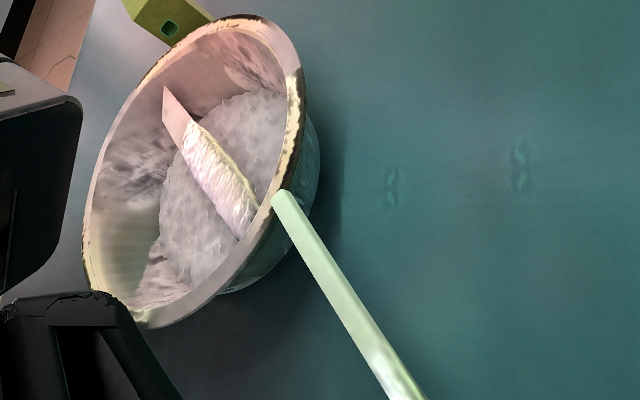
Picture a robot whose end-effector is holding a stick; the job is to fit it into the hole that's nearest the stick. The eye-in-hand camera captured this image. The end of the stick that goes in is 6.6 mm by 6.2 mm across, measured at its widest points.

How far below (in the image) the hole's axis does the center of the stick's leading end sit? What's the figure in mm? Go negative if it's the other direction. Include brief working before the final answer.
Leading end at (279, 196), hole at (169, 28)
Gap along the axis ≈ 143.3 mm
Pushed straight in, it lands at (162, 18)
Its miss has a component of 11.3 px toward the top of the picture
Scale that way ≈ 1.97 px/mm
Offset = 11.3 / 1.97 = 5.7 mm
Answer: -5.7

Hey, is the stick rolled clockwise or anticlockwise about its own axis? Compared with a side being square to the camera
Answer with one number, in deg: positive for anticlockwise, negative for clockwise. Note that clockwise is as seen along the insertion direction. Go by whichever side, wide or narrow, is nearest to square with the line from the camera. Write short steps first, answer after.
Across its leading end, its midline runs from (273, 204) to (286, 189)
Square to the camera, that would run from (271, 202) to (288, 191)
So it's rolled about 22° anticlockwise
Answer: 22

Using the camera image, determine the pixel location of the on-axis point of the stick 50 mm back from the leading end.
(368, 328)

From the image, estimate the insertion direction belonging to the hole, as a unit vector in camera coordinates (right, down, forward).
[-0.48, -0.64, 0.61]

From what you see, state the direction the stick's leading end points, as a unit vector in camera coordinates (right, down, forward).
[-0.48, -0.64, 0.61]

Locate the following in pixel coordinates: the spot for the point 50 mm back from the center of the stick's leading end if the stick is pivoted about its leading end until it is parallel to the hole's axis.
(367, 329)
